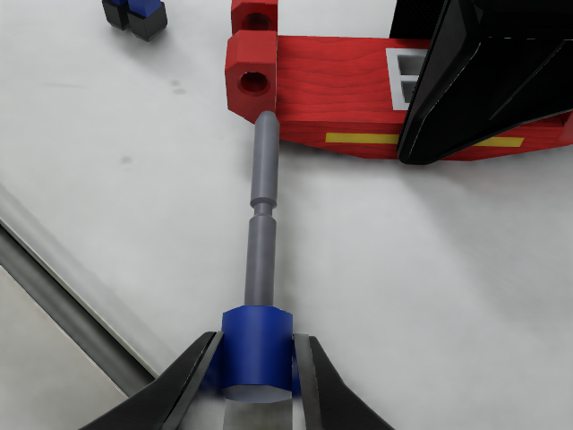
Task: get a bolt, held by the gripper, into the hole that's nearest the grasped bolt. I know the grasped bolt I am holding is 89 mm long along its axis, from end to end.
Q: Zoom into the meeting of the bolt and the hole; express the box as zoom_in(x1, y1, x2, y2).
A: zoom_in(190, 0, 450, 260)
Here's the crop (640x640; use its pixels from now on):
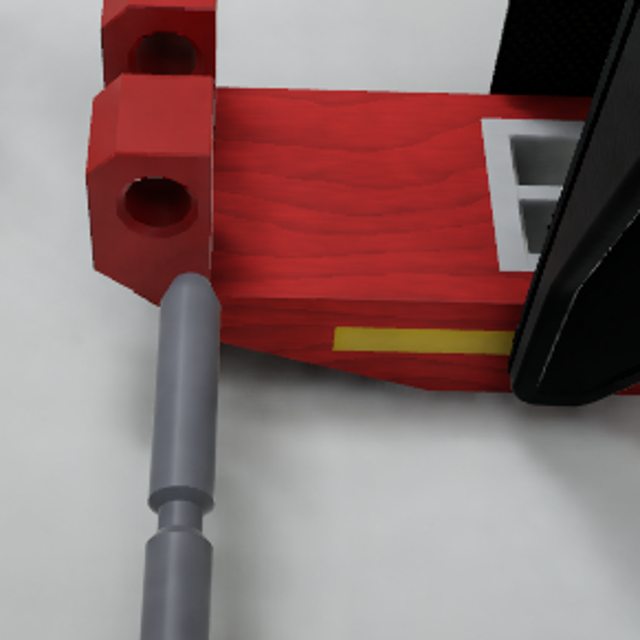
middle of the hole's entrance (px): x=165, y=61
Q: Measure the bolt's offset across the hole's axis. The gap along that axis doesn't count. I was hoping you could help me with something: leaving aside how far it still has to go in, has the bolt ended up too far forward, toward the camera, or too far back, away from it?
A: back
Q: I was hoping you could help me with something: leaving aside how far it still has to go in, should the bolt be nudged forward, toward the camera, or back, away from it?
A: forward
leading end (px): x=191, y=283
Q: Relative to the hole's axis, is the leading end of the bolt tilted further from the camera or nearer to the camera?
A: nearer
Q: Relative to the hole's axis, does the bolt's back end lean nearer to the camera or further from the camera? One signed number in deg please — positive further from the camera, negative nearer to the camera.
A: 2
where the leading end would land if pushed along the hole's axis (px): x=197, y=104
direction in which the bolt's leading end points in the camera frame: [0.02, -0.86, 0.51]
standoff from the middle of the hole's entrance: 35 mm
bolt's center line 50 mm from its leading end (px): x=175, y=622
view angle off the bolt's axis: 49°
